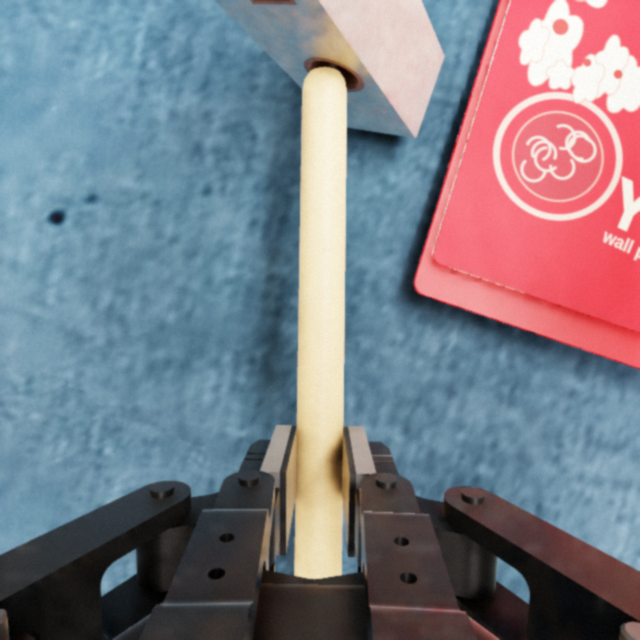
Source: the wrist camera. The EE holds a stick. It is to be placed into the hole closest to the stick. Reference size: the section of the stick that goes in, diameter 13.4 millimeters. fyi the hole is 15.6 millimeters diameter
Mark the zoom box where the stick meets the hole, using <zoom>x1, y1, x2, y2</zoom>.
<zoom>220, 10, 470, 260</zoom>
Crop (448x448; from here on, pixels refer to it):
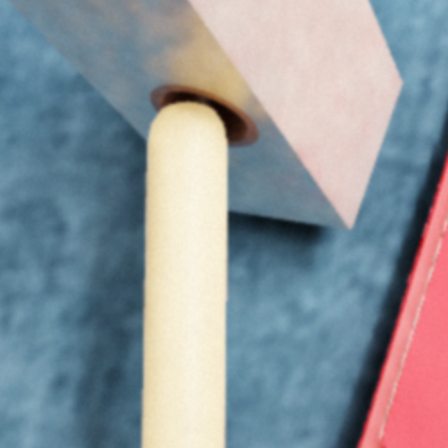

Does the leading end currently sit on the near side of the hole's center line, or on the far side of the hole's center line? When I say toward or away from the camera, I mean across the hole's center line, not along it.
near side

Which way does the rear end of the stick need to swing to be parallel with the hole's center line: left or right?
left

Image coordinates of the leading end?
(187, 106)

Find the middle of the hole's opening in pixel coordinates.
(204, 117)

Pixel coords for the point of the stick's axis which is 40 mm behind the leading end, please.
(184, 357)

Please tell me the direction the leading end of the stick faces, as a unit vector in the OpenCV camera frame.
[0.01, -0.99, -0.11]

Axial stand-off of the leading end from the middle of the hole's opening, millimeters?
0.8 mm

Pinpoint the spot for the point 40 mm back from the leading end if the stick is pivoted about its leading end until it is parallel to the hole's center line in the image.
(111, 343)

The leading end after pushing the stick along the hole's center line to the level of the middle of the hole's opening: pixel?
(189, 102)
